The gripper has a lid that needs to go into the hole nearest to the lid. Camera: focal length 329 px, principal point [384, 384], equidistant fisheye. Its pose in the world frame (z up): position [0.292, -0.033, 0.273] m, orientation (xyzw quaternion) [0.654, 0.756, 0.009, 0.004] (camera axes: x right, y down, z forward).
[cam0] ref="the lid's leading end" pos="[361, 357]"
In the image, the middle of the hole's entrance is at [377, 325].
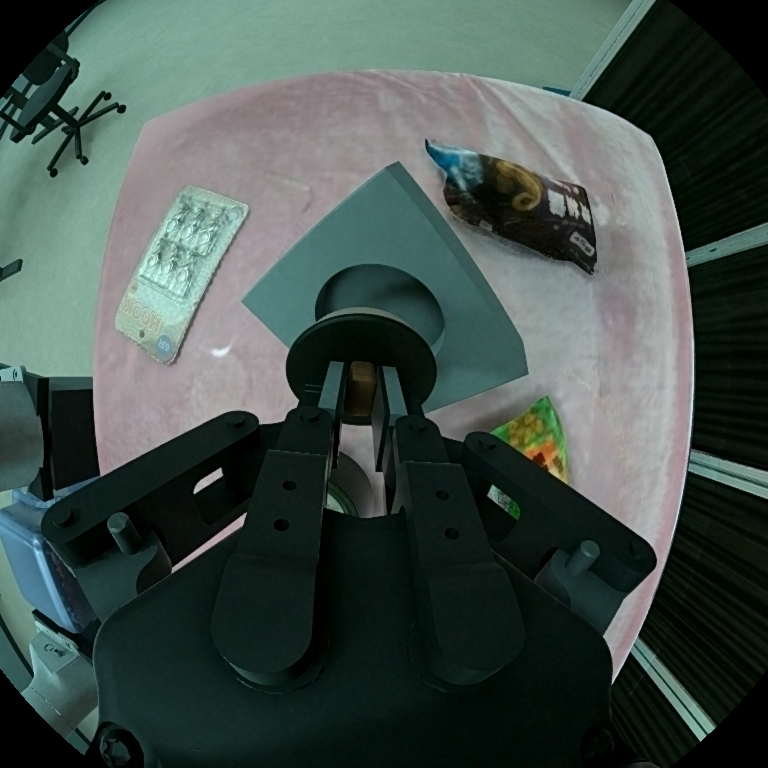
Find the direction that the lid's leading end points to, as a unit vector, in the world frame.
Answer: [-0.69, -0.11, -0.71]

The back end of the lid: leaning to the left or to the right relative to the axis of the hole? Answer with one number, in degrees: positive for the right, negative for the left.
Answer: +13

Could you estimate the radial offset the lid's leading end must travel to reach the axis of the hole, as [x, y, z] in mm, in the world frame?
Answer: [0.8, 0.6, -0.7]
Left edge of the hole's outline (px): [316, 300]
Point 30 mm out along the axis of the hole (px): [360, 364]
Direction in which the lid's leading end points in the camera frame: [-0.01, -0.72, 0.70]
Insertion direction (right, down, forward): [0.22, -0.68, 0.70]
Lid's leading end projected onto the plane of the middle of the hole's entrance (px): [376, 323]
